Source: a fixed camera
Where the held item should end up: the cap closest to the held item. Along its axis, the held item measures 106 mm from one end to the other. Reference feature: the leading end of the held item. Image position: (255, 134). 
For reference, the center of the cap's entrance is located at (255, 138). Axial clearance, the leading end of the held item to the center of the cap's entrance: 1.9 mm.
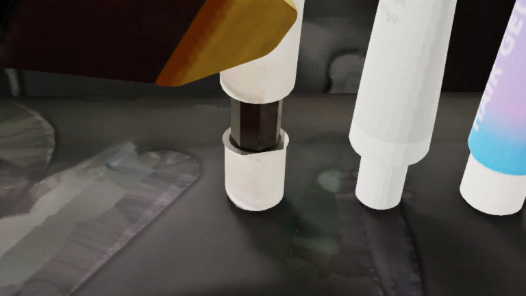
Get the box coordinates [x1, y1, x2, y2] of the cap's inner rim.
[229, 124, 281, 153]

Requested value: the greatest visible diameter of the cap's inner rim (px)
52

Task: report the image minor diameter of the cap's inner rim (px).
28

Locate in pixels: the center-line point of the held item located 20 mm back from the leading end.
(256, 87)

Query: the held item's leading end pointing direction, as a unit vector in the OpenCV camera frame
[-0.03, 0.74, 0.67]

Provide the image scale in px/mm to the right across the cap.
2.8

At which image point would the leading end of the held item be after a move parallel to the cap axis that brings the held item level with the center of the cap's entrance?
(255, 138)

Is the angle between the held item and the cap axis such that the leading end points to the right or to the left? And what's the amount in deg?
0°

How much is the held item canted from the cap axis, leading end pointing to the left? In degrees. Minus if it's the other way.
0

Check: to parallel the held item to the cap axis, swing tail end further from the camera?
Yes
